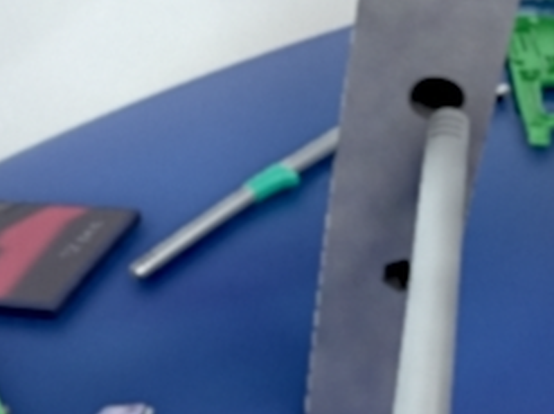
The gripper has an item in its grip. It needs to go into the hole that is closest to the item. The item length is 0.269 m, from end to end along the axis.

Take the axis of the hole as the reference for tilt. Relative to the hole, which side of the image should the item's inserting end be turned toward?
Right
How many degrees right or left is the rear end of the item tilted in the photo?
2° right.
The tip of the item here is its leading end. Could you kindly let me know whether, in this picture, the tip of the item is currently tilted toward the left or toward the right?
The tip is tilted toward the left.
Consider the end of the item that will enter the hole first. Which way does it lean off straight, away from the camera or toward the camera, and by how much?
Toward the camera, 9°
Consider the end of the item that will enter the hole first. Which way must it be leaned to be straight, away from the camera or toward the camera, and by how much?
Away from the camera, 9°
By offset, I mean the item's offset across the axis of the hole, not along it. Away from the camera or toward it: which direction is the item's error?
Away from the camera.
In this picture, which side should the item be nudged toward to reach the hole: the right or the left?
It should be nudged toward the left.
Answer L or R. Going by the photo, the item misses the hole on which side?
R
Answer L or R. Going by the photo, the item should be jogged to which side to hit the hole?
L
